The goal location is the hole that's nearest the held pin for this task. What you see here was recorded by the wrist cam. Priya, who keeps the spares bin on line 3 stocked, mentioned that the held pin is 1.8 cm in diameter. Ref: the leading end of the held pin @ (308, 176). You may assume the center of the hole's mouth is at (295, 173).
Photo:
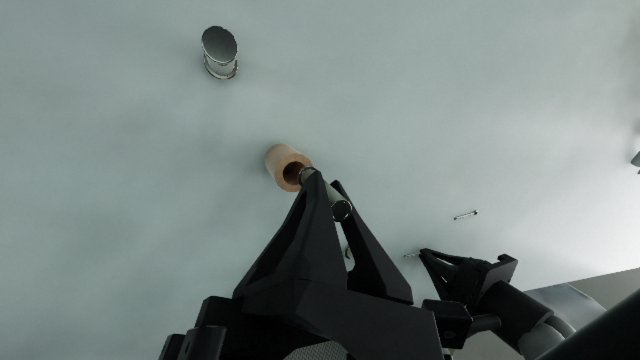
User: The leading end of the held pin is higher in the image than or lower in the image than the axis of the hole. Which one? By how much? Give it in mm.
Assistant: 0.3 mm higher

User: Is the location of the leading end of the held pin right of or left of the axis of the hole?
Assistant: right

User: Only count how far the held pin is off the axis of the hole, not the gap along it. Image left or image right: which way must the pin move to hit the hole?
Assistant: Image left

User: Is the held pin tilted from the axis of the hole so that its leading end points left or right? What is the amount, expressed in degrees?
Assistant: 4 degrees right

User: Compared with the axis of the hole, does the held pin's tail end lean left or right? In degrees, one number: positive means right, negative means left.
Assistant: -4

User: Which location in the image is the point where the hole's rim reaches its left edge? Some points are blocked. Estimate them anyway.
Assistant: (282, 174)

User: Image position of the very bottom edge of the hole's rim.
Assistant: (295, 185)

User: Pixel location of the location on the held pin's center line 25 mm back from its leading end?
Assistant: (318, 187)

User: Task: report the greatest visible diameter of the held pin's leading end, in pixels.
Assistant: 23

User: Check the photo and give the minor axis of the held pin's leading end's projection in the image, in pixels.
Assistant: 22

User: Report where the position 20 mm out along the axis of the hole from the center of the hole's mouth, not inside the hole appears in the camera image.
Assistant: (302, 181)

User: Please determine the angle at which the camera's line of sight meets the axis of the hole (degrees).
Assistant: 23

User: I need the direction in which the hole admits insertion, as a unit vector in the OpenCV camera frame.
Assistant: [-0.37, -0.30, 0.88]

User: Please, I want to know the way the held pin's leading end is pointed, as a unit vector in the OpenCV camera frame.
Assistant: [-0.32, -0.30, 0.90]

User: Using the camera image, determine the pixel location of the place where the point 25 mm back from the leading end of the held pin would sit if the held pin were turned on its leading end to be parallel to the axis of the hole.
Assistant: (320, 187)

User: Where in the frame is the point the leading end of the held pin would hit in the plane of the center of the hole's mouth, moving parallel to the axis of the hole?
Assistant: (303, 172)
